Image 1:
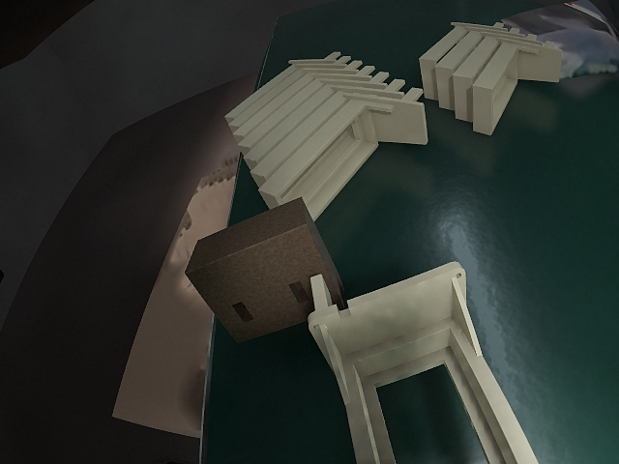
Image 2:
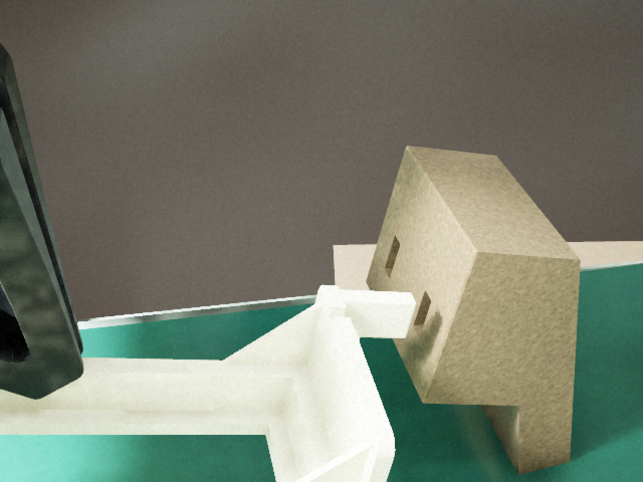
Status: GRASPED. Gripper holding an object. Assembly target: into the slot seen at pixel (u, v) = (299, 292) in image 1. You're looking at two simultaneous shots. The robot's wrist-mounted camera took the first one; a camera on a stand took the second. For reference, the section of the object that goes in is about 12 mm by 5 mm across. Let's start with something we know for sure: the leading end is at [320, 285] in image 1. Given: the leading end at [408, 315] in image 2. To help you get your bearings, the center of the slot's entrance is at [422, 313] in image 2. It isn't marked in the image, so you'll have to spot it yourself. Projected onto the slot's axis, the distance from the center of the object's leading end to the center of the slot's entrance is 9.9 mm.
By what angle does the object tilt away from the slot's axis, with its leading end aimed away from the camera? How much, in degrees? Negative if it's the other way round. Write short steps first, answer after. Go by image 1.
If it were straight, the object would be seen about 38° from end-on
It's seen about 40° from end-on
Its back end leans 40 - 38 = 2° farther from the camera, so its leading end points closer to the camera
Answer: -2
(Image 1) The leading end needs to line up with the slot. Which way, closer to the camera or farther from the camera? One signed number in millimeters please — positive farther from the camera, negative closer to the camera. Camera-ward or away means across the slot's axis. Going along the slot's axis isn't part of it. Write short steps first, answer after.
Image 1: leading end at [320, 285], slot at [299, 292]
Image 2: leading end at [408, 315], slot at [422, 313]
Let g be the gap along the axis, d the offset away from image 1's camera, and s the offset to the right in image 1
s ≈ 9.4 mm
In image 1 it looks -2.0 mm out along the axis: 0.63 g + 0.78 d - 0.04 s = -2.0
In image 2 it looks 3.4 mm out along the axis: 0.91 g + 0.31 d - 0.26 s = 3.4
Solving: g = 9.8 mm, d = -10.0 mm
Answer: +10.0
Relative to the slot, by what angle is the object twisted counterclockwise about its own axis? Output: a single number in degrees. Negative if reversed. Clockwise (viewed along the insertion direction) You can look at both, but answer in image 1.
-2
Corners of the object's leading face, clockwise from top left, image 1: [309, 276], [321, 273], [330, 293], [319, 297]
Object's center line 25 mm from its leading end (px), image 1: [328, 329]
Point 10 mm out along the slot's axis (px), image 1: [300, 306]
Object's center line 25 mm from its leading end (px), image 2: [317, 312]
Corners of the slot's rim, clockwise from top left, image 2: [425, 289], [431, 301], [419, 338], [413, 326]
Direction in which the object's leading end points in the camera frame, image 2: [0.96, 0.06, 0.28]
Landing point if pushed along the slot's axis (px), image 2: [443, 317]
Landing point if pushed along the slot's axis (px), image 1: [317, 271]
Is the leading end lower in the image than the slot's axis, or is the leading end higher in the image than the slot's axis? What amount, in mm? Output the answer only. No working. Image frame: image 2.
0.7 mm lower
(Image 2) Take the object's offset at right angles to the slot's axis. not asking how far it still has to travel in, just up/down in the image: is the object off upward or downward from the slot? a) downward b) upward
a
